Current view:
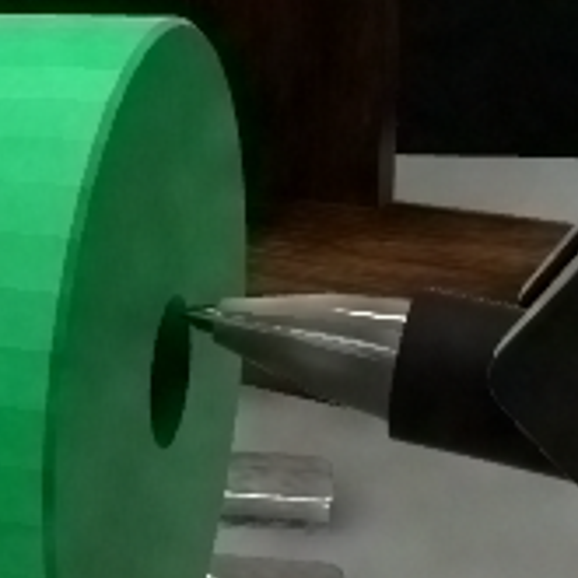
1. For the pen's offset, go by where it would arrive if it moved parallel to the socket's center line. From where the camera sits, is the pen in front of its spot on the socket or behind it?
in front

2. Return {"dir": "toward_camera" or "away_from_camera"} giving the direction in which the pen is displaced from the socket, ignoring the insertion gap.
{"dir": "toward_camera"}

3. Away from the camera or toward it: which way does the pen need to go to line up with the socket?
away

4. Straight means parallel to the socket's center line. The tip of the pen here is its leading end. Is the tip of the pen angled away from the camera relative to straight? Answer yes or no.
yes

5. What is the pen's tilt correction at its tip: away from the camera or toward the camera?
The tip needs 2° toward the camera.

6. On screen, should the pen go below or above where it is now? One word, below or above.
below

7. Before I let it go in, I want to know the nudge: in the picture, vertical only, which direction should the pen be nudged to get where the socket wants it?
Down

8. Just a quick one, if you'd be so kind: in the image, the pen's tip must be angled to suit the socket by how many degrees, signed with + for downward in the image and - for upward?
+6°

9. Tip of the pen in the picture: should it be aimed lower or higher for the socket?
lower
